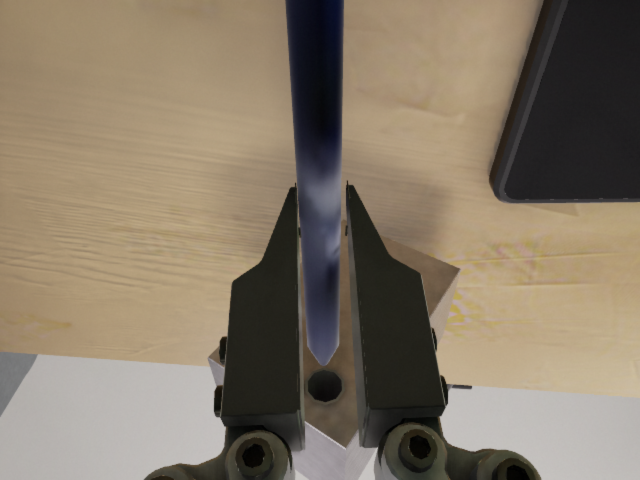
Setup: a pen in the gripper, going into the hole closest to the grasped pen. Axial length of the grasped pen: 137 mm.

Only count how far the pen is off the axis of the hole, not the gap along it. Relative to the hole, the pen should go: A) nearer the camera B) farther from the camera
A
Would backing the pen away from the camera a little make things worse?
Yes
